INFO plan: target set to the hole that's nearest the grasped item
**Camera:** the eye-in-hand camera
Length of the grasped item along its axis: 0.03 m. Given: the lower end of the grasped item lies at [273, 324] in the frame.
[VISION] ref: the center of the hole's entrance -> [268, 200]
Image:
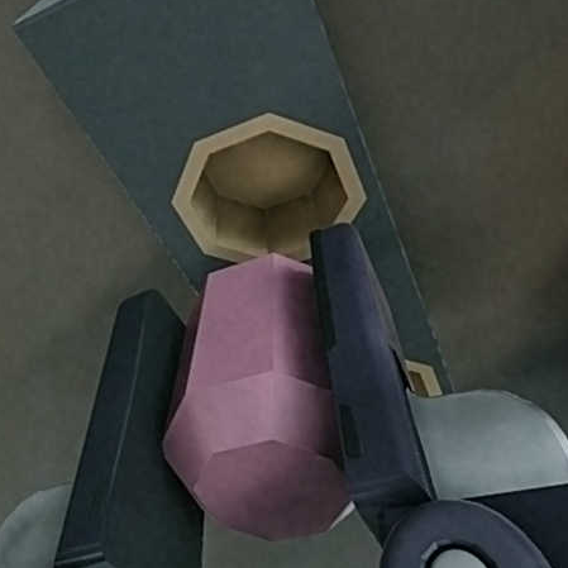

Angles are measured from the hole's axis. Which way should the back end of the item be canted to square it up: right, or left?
It should be canted right.
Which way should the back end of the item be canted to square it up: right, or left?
It should be canted right.
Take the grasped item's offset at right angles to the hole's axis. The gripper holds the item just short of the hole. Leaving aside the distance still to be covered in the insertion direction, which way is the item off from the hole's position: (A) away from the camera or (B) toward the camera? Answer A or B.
A
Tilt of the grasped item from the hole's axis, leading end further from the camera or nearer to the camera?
further
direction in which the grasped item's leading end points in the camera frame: [0.08, -0.43, 0.90]
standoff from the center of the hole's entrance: 22.5 mm
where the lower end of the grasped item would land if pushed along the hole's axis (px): [266, 239]
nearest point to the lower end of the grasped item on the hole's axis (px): [275, 282]
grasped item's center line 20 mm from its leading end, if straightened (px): [281, 436]
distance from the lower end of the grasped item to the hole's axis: 10.3 mm
